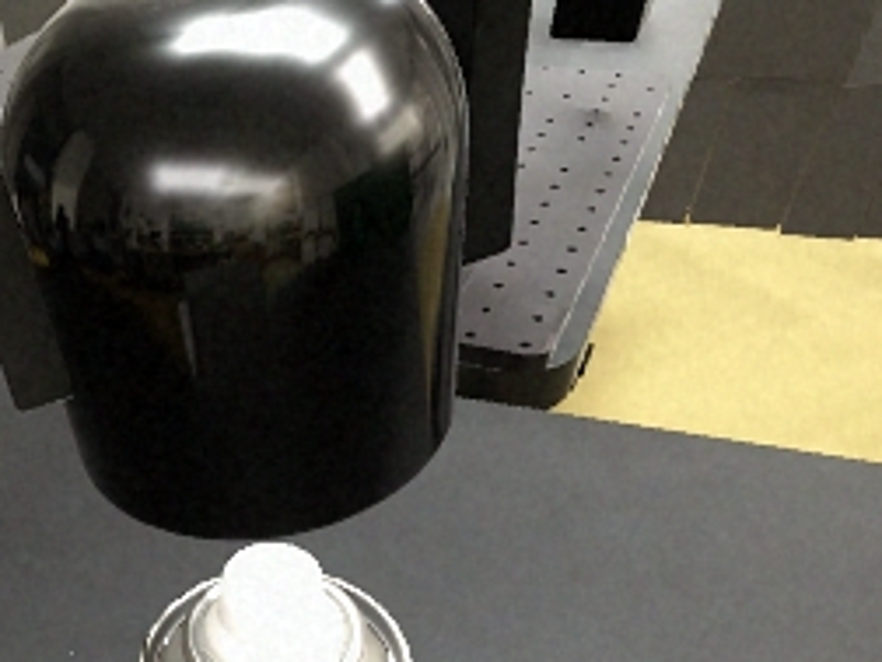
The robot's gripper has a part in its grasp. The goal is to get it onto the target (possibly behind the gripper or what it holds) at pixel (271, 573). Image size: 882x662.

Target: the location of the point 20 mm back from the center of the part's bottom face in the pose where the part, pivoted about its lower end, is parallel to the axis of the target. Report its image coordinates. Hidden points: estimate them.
[256, 270]

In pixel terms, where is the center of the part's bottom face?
[259, 405]

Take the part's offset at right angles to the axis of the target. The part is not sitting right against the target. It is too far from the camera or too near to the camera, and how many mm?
Too far from the camera, by 2 mm.

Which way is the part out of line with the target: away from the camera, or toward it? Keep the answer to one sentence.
It is out of line away from the camera.

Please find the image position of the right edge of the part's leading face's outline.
[452, 383]

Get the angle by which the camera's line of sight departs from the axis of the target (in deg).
45

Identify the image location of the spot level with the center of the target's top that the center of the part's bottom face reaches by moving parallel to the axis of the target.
[263, 563]

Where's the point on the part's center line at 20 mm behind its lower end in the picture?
[241, 277]

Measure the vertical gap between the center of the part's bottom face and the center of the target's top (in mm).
31

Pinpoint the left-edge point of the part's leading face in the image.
[80, 426]

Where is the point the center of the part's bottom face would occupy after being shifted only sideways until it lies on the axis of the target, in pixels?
[268, 414]

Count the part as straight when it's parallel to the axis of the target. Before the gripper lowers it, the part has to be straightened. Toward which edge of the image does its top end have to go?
Right

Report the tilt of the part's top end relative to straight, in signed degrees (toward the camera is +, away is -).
+4°

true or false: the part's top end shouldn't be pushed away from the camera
false

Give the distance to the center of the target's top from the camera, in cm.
14.7 cm
